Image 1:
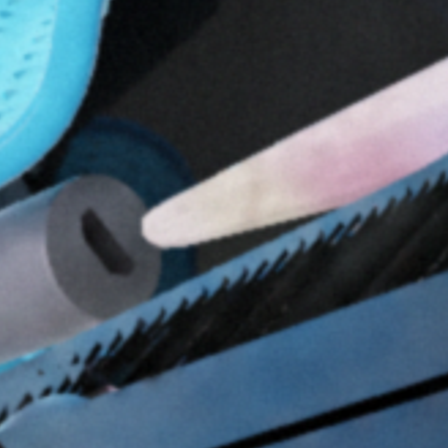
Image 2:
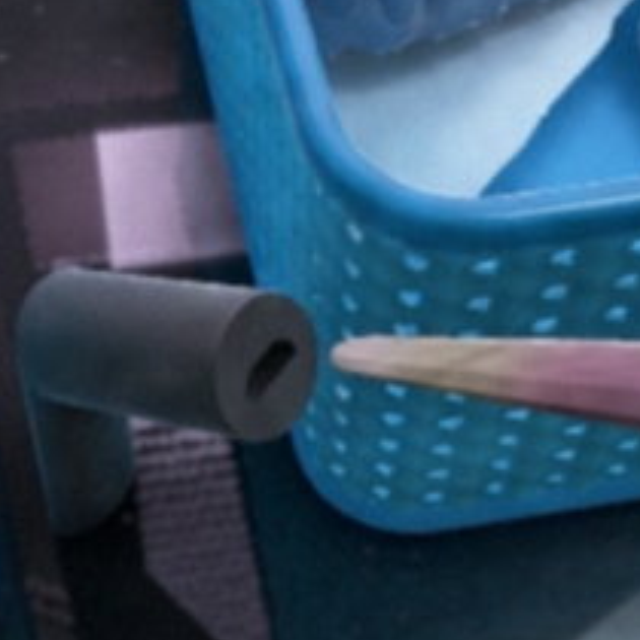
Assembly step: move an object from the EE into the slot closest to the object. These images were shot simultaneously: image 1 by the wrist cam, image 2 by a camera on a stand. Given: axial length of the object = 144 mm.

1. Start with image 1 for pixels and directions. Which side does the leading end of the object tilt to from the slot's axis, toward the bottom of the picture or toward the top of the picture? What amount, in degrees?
1° up
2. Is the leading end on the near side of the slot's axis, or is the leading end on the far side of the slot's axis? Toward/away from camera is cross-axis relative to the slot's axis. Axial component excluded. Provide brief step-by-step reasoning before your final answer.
Image 1: leading end at (147, 235), slot at (104, 246)
Image 2: leading end at (335, 350), slot at (268, 367)
Let g be the gap along the axis, d the offset away from image 1's camera, and s the offset downward in image 1
s ≈ 0.6 mm
In image 1 it looks 3.9 mm out along the axis: 0.65 g + 0.76 d = 3.9
In image 2 it looks -2.4 mm across the axis (down is positive): 0.9 d + 0.43 s = -2.4
Solving: g = 9.5 mm, d = -3.0 mm
So: near side
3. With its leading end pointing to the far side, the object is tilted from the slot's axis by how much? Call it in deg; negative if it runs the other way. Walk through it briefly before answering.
If it were straight, the object would be seen about 42° from end-on
It's seen about 40° from end-on
Its back end leans 42 - 40 = 2° to the near side, so its leading end points to the far side
So: 2
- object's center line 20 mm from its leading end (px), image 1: (293, 179)
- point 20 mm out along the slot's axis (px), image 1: (243, 190)
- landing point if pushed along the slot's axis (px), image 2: (259, 340)
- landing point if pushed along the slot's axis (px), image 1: (85, 260)
